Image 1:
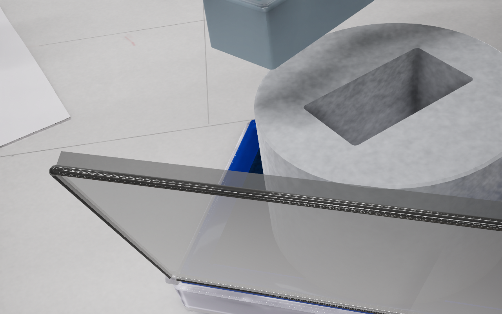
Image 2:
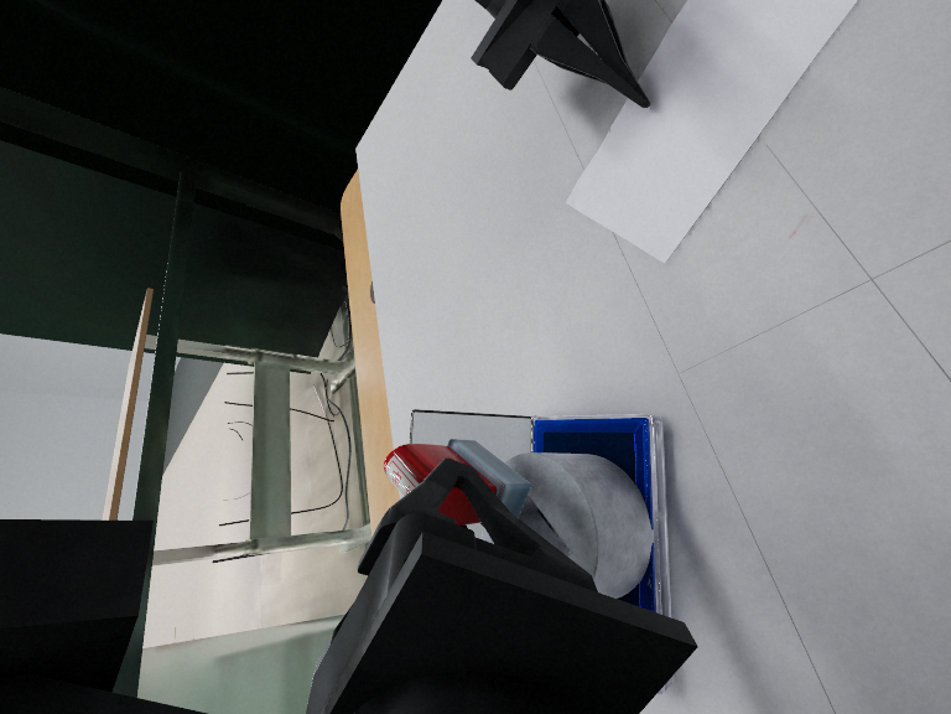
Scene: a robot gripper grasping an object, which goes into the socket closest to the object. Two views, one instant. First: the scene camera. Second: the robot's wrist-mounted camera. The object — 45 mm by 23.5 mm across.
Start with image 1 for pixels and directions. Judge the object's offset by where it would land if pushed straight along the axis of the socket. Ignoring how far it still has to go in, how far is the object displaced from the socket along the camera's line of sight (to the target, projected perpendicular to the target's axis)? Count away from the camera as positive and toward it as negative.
+2.0 mm
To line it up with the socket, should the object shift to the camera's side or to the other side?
the camera's side
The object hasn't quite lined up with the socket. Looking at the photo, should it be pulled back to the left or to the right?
It should be pulled back to the right.
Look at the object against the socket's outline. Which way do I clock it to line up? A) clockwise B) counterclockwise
A
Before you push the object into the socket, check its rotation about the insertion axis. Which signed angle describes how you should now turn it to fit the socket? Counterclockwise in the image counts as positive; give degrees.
-14°
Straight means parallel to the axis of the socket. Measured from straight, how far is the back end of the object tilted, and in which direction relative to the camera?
3°, away from the camera
